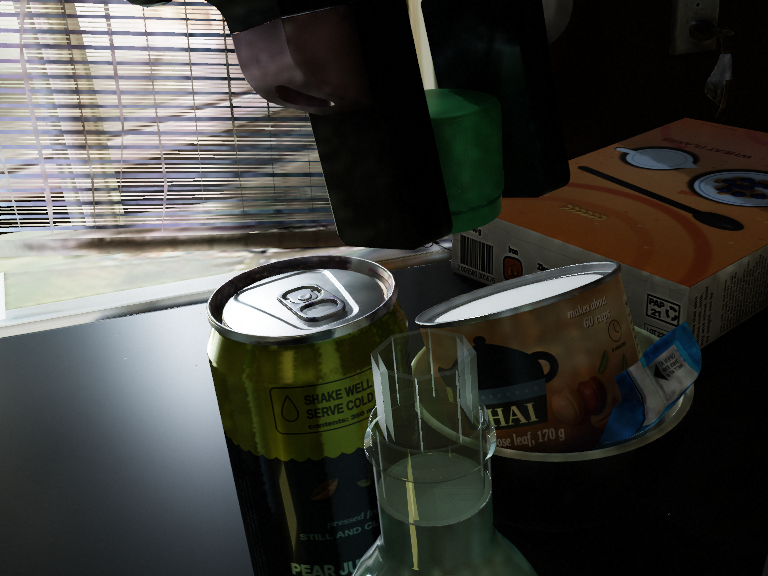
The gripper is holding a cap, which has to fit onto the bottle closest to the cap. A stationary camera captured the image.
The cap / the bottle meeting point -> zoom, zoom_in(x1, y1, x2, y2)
zoom_in(270, 20, 730, 480)
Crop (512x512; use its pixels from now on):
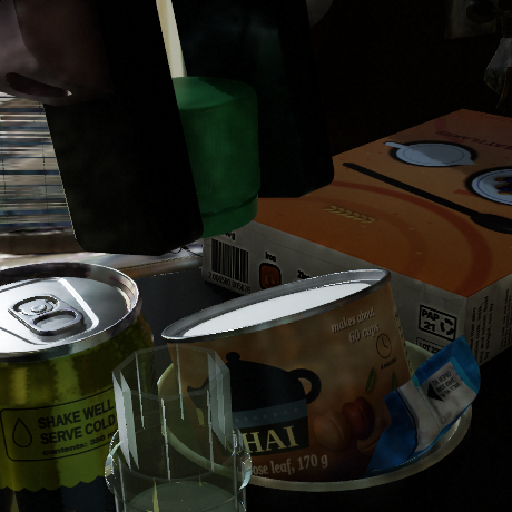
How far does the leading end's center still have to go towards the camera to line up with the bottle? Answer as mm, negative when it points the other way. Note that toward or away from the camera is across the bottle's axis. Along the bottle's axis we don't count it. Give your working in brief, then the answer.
Leading end at (182, 212), bottle at (170, 370)
Gap along the axis ≈ 26.9 mm
Pushed straight on, it lands at (192, 356)
Its miss has a component of 12.2 px further from the camera
Scale that way ≈ 2.8 px/mm
Offset = 12.2 / 2.8 = 4.4 mm
Answer: 4.4
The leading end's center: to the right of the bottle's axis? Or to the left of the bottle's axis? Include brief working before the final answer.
Leading end at (182, 212), bottle at (170, 370)
Gap along the axis ≈ 26.9 mm
Pushed straight on, it lands at (192, 356)
Its miss has a component of 23.3 px to the right
Scale that way ≈ 5.75 px/mm
Offset = 23.3 / 5.75 = 4.1 mm
Answer: right
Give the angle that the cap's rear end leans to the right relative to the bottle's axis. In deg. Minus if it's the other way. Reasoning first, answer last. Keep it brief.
Leading end at (182, 212)
10 mm back along its center line: (179, 153)
If it were straight, that would be at (178, 153)
The difference has a component of 1.0 px to the right
At about 6.31 px/mm, that's 1.0 / 6.31 = 0.2 mm
Its rear end leans asin(0.2 / 10) = 1° that way, so its leading end points to the left
Answer: 1
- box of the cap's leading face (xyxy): [108, 187, 258, 241]
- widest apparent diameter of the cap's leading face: 150 px
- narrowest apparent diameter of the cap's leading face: 52 px
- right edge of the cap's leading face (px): (257, 207)
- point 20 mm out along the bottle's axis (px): (161, 263)
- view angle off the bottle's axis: 61°
